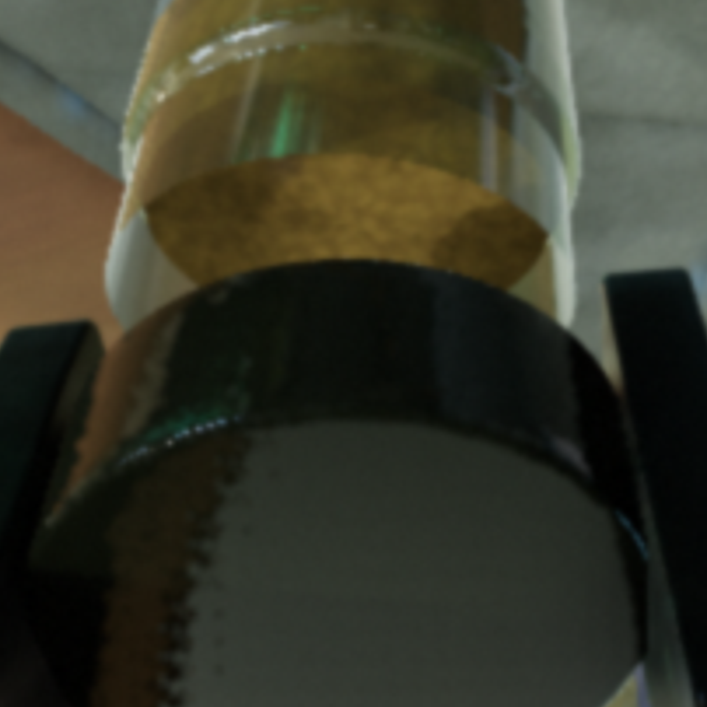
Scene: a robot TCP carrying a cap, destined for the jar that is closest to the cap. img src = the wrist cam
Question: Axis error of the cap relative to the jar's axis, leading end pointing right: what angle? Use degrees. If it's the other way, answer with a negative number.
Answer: -1

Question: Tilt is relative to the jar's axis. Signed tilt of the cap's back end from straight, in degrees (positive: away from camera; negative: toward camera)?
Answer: -14°

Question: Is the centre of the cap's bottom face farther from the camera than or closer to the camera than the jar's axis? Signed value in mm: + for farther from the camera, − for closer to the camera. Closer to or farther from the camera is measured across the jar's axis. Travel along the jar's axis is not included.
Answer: 3.1

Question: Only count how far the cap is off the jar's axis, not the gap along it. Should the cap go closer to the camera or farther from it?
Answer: Closer

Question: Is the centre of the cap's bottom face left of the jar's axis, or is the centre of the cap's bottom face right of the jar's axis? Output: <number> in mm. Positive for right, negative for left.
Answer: 1.6

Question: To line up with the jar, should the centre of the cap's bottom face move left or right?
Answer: left
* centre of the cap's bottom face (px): (351, 468)
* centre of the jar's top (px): (348, 221)
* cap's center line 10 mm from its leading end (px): (346, 585)
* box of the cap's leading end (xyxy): [67, 256, 628, 635]
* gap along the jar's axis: 21.8 mm
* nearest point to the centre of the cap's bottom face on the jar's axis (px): (331, 449)
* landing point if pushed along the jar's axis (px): (365, 242)
